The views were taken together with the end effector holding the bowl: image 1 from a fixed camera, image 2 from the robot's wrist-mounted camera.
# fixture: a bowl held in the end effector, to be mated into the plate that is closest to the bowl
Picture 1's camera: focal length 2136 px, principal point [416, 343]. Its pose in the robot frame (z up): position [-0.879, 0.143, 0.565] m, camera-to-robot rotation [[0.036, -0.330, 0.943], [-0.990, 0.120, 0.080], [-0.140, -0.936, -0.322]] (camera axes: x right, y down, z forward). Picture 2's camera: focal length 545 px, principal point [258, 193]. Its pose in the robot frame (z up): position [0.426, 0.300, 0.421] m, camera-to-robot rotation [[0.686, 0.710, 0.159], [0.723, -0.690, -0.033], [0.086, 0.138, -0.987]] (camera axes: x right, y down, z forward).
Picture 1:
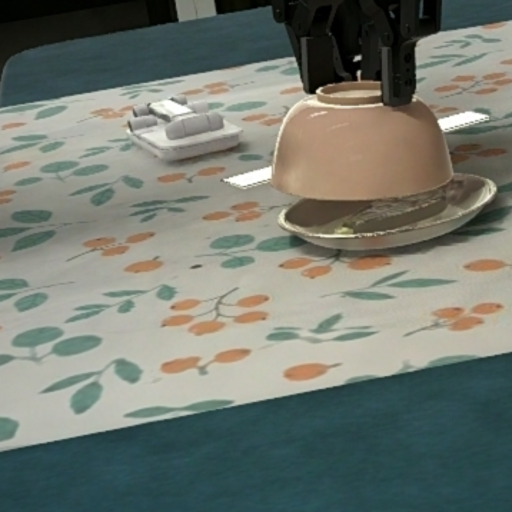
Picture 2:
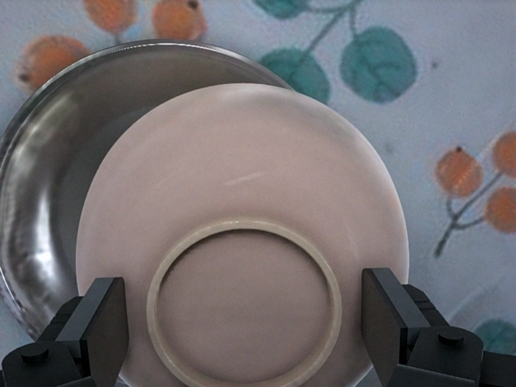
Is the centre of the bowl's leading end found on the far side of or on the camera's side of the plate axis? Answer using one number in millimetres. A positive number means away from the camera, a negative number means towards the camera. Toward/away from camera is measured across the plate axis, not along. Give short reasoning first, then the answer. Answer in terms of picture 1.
Leading end at [361, 178], plate at [387, 202]
Gap along the axis ≈ 12.0 mm
Pushed straight in, it lands at [364, 196]
Its miss has a component of 9.6 px away from the camera
Scale that way ≈ 0.4 px/mm
Offset = 9.6 / 0.4 = 24.0 mm
So: 24.0
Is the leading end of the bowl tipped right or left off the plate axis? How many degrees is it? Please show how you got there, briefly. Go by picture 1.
Leading end at [361, 178]
50 mm back along its center line: [358, 103]
If it were straight, that would be at [350, 104]
The difference has a component of 7.9 px right
At about 1.55 px/mm, that's 7.9 / 1.55 = 5.1 mm
Its back end leans asin(5.1 / 50) = 6° that way, so its leading end points left
So: 6° left
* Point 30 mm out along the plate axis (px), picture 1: [380, 157]
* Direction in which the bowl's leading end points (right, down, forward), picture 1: [0.04, 0.95, 0.31]
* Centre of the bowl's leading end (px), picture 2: [243, 245]
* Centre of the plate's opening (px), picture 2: [171, 226]
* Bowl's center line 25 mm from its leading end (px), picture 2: [243, 269]
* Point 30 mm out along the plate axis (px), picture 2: [165, 243]
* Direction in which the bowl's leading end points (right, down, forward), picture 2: [-0.03, -0.22, 0.97]
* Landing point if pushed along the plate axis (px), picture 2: [241, 238]
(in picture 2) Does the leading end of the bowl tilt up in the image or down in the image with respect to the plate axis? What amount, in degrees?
5° up
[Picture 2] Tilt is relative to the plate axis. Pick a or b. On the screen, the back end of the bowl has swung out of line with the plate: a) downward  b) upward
a
